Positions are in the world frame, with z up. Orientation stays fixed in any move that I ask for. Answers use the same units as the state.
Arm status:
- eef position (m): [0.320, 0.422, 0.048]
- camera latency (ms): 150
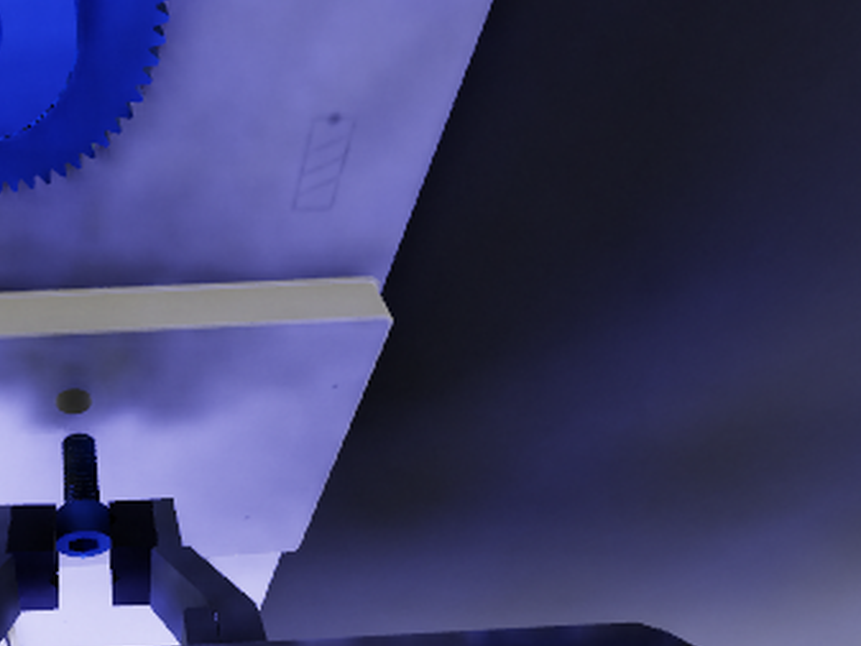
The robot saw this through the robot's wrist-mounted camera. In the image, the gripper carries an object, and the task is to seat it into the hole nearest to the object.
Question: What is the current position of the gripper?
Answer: [0.320, 0.422, 0.048]
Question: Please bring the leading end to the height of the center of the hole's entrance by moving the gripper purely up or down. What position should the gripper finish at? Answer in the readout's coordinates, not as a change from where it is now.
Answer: [0.320, 0.422, 0.039]
